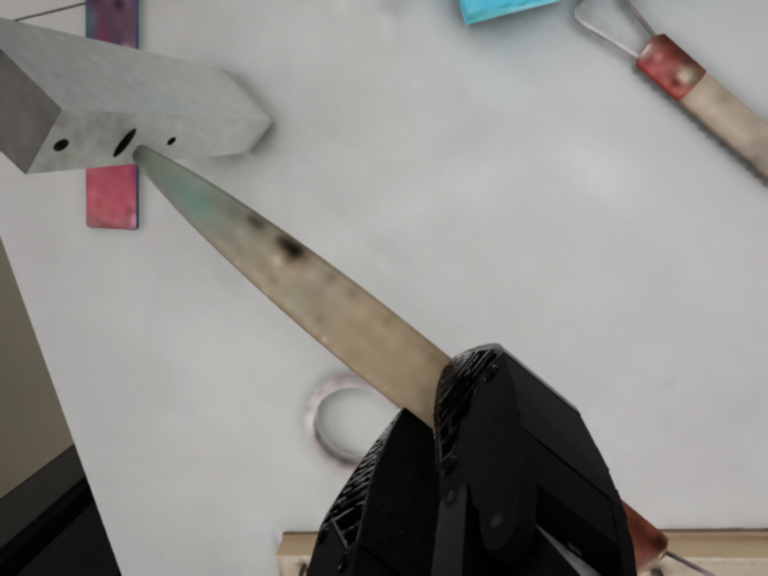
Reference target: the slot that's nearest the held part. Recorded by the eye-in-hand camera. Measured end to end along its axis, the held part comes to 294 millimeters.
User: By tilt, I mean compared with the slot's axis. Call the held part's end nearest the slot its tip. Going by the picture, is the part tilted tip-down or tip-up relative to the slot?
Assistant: tip-down

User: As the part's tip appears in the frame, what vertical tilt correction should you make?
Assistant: Tip tilted up

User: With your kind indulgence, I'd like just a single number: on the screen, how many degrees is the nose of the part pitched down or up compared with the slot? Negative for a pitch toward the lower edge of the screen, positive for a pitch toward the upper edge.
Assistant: -6°

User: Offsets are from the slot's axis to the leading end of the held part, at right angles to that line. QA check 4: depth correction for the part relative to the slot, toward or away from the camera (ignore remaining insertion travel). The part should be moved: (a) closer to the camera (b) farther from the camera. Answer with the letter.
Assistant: a

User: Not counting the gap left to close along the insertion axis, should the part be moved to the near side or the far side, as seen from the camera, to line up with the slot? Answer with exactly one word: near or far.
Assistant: near
